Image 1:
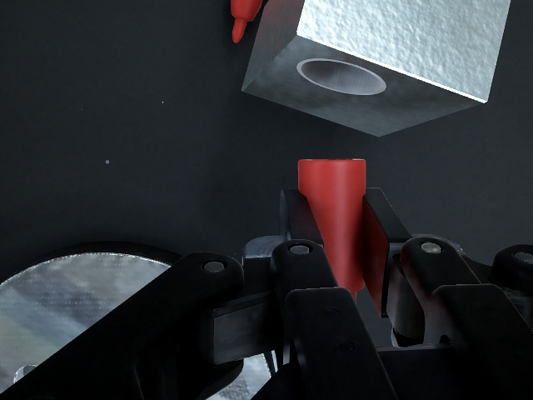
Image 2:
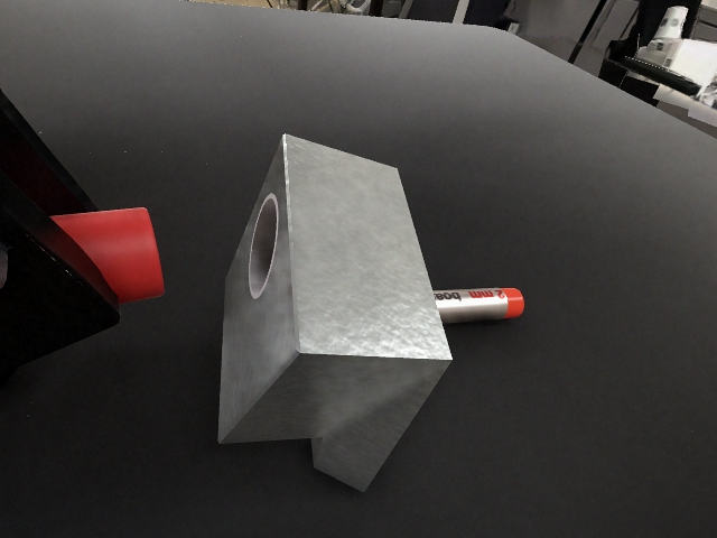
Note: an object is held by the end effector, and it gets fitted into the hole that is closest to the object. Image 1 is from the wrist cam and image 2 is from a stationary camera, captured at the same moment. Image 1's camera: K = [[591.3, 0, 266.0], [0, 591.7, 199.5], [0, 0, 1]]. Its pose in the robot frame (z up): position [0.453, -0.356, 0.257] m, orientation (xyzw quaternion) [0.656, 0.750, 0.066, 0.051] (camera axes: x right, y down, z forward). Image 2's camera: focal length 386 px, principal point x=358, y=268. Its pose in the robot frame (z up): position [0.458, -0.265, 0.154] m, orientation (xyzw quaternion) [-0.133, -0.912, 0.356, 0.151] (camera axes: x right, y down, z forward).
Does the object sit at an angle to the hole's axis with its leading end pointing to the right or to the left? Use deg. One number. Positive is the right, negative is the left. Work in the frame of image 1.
-15

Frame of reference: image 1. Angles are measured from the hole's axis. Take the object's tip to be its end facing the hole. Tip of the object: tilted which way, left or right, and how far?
15° to the left

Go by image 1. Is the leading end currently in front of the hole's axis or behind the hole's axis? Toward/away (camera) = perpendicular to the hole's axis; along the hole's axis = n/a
Behind

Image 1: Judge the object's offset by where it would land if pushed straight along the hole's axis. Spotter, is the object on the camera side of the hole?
No

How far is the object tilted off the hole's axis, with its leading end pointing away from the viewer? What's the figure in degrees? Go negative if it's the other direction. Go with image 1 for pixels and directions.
-12

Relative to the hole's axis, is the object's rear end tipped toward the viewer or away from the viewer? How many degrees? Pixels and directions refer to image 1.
12 degrees away
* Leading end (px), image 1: x=331, y=159
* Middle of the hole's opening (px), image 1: x=340, y=77
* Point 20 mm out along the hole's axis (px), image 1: x=323, y=145
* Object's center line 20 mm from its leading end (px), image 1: x=331, y=229
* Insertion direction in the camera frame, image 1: [0.26, -0.96, 0.10]
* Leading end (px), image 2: x=154, y=252
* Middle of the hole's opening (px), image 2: x=262, y=245
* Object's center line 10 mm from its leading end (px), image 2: x=99, y=260
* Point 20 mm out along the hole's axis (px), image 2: x=171, y=230
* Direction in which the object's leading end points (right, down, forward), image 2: [0.84, -0.18, 0.51]
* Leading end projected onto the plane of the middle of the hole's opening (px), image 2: x=259, y=267
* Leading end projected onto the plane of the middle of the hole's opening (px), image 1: x=350, y=84

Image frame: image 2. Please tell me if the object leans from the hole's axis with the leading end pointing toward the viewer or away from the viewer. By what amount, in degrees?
5 degrees away

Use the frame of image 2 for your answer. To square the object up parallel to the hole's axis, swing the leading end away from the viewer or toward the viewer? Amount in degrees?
5 degrees toward

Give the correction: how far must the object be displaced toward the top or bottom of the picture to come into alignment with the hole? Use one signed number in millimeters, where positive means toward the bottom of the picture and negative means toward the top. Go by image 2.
-5.1 mm
